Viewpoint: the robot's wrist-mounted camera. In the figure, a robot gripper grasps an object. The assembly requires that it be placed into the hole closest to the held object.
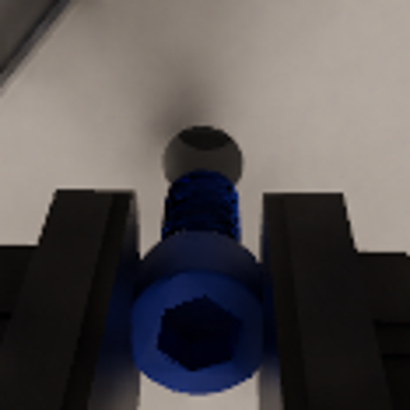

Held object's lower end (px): [202, 202]
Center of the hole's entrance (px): [202, 163]
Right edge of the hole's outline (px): [242, 167]
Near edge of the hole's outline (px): [205, 126]
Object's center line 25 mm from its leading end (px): [198, 317]
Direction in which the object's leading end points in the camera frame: [0.05, -0.40, 0.92]
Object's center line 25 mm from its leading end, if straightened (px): [191, 329]
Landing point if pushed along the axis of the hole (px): [203, 179]
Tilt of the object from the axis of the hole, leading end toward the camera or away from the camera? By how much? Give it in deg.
Away, 3°
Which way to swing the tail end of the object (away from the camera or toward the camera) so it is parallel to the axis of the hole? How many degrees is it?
Away, 3°
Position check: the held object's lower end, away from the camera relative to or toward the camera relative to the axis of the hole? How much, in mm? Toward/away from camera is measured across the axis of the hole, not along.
Away, 2.0 mm
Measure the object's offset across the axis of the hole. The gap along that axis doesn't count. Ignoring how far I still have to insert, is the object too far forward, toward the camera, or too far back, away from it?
It's too far back.
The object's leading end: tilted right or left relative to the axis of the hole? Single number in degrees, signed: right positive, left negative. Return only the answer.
-1
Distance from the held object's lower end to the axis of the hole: 2.0 mm
